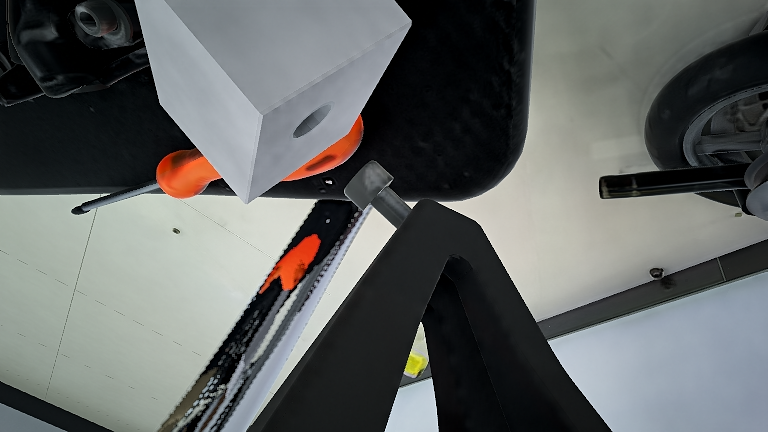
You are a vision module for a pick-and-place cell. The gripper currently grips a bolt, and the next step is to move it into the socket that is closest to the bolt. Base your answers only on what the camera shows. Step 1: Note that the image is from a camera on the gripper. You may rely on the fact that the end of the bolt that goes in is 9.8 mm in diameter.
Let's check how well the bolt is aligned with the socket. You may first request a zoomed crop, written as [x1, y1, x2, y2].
[260, 40, 470, 250]
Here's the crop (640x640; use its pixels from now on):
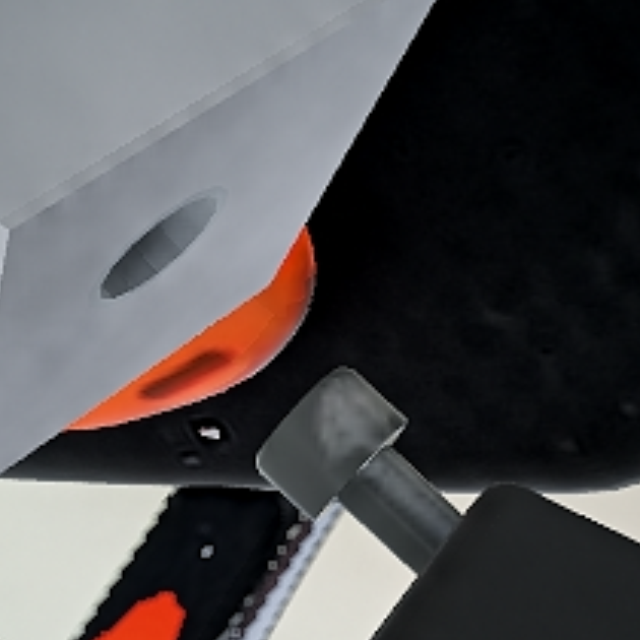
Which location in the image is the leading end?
[298, 413]
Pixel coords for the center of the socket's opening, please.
[159, 248]
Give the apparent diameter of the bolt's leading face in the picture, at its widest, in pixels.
136 px
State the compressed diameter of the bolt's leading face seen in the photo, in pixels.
16 px
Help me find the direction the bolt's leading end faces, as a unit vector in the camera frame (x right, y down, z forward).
[-0.73, -0.68, 0.01]
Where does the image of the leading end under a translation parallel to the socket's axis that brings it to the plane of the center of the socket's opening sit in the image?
[165, 256]
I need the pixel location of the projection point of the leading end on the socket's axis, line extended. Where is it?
[295, 410]
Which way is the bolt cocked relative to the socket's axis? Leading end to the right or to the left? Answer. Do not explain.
left
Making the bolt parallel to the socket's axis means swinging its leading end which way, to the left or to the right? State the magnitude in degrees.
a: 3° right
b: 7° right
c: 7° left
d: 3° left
b
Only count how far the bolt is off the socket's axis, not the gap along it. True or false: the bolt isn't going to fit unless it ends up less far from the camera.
True
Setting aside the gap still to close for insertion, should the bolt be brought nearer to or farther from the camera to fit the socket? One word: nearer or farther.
nearer
